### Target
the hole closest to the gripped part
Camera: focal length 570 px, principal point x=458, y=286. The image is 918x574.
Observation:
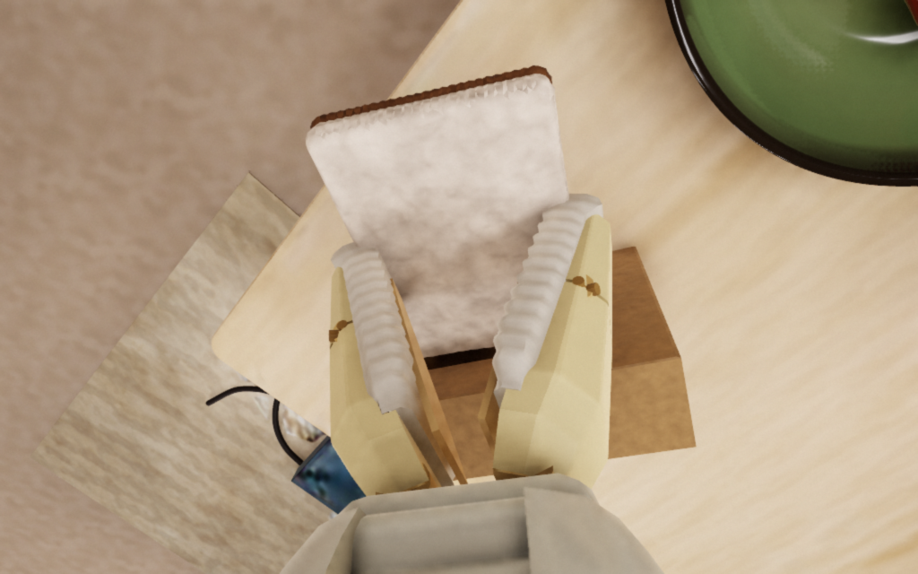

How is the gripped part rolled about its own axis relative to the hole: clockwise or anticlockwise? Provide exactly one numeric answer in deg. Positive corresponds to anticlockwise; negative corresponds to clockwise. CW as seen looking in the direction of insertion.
2
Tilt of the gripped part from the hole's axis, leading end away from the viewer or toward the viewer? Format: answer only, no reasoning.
Away
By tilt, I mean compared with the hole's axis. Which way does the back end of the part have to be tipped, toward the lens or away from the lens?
Away from the lens
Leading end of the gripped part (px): x=496, y=336
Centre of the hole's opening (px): x=500, y=345
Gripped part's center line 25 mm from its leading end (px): x=483, y=295
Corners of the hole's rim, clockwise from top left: x=419, y=351, x=589, y=317, x=593, y=339, x=411, y=373
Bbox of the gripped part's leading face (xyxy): [415, 311, 584, 362]
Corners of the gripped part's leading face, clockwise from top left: x=417, y=337, x=579, y=311, x=584, y=336, x=415, y=362
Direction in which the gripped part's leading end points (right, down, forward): [0.24, 0.68, 0.69]
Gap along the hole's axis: 4.3 mm
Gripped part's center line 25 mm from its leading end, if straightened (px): x=479, y=282
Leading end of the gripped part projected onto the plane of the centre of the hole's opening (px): x=499, y=345
